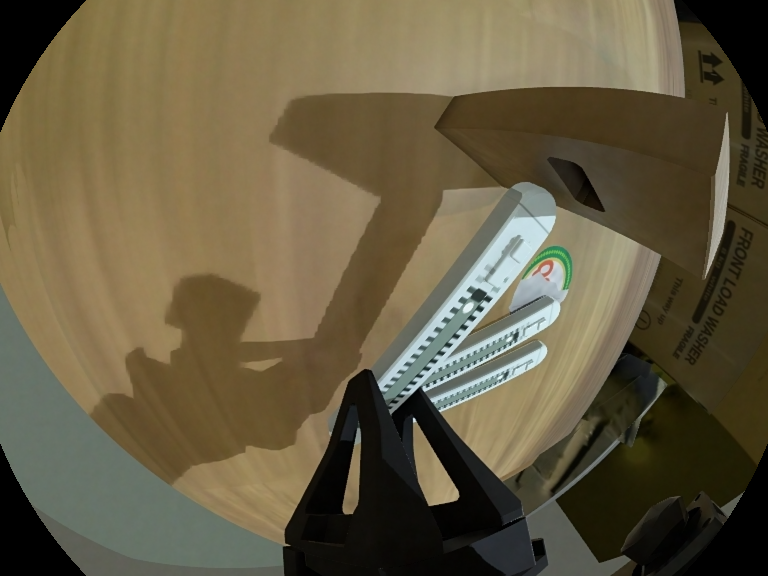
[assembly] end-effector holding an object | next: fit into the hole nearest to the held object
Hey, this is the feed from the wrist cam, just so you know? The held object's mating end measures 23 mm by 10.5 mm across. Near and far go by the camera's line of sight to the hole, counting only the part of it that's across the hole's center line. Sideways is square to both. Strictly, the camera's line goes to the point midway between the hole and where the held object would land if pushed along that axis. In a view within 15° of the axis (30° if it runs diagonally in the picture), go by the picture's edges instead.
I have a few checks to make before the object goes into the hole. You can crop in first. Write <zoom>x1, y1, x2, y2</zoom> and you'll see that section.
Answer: <zoom>310, 50, 650, 390</zoom>
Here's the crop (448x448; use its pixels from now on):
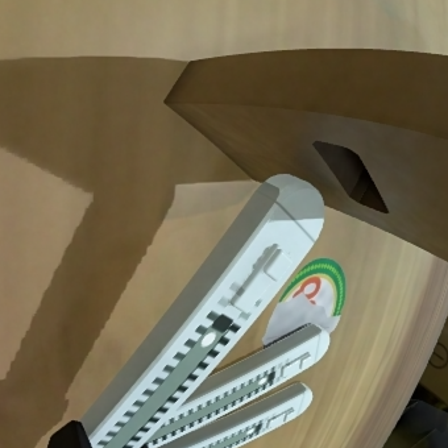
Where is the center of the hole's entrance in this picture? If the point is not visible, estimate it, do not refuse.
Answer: [353, 178]
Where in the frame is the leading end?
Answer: [308, 185]
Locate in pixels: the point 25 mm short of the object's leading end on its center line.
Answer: [256, 256]
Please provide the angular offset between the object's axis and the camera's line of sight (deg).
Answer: 76.3
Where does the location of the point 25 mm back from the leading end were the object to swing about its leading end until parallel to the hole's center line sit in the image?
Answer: [262, 260]
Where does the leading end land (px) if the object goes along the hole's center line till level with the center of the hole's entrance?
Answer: [312, 178]
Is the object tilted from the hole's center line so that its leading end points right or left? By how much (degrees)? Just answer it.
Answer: 4.6 deg right
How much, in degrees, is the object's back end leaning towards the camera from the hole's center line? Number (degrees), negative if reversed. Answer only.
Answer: -3.9
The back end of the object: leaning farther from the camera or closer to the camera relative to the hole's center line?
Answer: Farther
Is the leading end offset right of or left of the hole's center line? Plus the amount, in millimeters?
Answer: 9.0 mm left
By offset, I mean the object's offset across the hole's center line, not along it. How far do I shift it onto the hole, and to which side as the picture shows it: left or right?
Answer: 9.0 mm to the right
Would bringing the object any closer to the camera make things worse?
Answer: No
